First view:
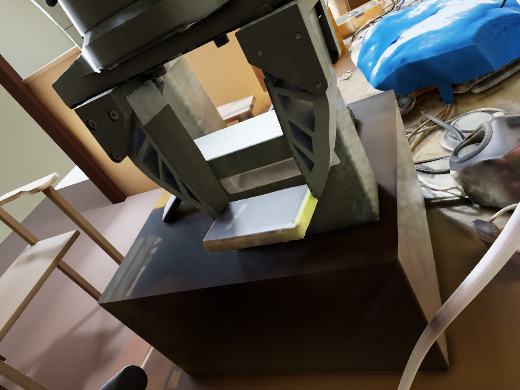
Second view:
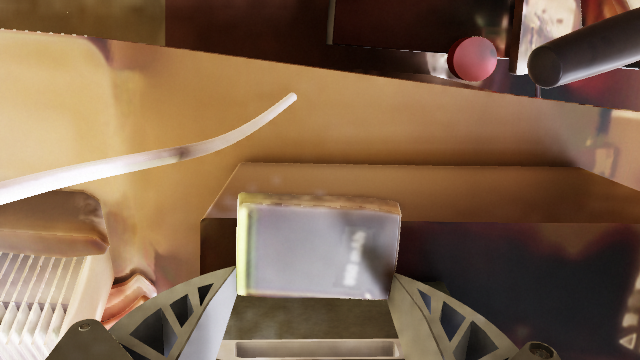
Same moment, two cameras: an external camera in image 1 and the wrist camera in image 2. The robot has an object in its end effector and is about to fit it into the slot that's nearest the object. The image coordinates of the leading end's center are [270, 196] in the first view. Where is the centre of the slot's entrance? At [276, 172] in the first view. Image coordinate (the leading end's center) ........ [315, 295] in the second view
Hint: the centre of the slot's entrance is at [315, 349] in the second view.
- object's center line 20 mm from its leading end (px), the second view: [315, 247]
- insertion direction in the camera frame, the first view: [0.20, -0.65, 0.73]
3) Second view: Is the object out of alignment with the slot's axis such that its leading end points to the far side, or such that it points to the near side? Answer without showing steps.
far side
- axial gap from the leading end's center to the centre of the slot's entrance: 22.0 mm
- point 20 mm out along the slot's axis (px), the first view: [270, 193]
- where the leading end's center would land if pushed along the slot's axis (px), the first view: [276, 172]
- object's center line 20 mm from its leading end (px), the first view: [261, 218]
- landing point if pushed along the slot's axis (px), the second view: [315, 348]
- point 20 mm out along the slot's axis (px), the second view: [315, 300]
